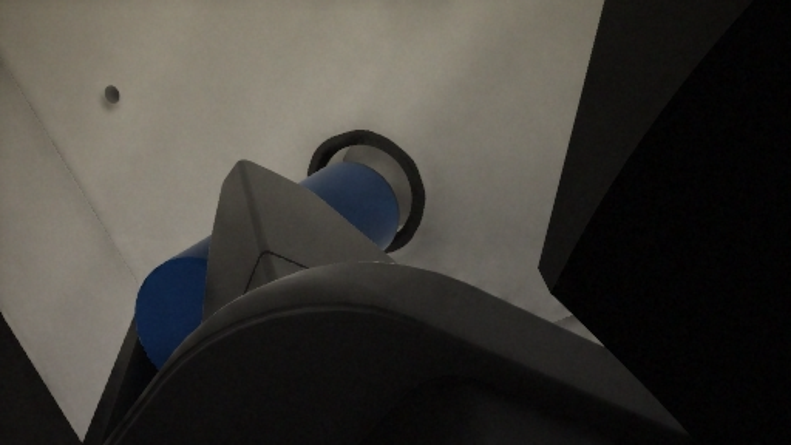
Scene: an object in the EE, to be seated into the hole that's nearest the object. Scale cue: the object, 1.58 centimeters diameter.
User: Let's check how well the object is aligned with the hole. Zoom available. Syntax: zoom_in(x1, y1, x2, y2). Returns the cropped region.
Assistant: zoom_in(270, 70, 490, 290)
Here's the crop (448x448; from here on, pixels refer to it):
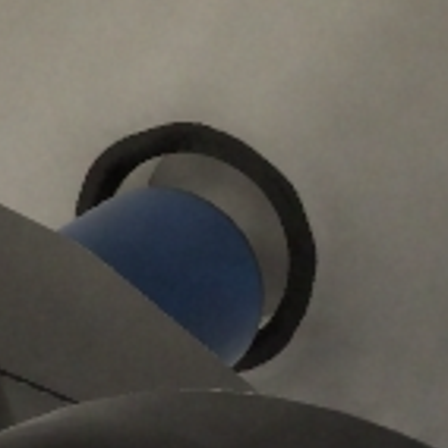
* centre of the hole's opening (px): (194, 251)
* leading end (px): (166, 286)
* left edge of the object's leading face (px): (68, 276)
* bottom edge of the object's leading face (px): (165, 384)
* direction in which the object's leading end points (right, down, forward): [0.29, -0.27, 0.92]
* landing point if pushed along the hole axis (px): (232, 239)
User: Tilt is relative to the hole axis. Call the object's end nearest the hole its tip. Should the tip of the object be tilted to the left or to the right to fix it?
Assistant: The tip should be tilted to the right.
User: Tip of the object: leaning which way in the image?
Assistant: Left
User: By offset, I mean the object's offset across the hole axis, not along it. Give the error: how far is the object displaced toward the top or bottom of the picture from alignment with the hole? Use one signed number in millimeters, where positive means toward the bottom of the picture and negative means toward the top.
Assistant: -1 mm
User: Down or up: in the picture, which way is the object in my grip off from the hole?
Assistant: up
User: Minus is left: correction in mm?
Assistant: -3 mm
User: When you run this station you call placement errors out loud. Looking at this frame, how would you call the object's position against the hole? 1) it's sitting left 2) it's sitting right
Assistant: 2
